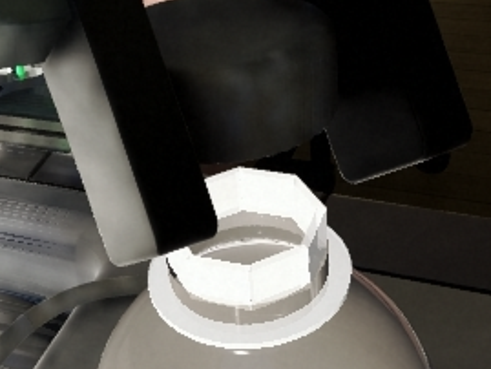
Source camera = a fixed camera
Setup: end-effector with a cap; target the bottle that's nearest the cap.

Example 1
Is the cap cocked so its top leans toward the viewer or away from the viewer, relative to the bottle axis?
away
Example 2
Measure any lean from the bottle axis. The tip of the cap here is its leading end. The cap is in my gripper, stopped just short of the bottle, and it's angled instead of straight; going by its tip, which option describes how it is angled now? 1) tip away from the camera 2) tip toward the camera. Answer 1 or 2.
2
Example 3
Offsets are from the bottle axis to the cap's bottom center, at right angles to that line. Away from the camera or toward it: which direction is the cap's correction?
Away from the camera.
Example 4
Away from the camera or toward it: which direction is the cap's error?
Toward the camera.
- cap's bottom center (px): (221, 110)
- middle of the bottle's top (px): (243, 215)
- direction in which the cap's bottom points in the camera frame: [0.10, 0.85, 0.52]
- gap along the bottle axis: 22.7 mm
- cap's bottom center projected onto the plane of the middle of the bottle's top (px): (236, 241)
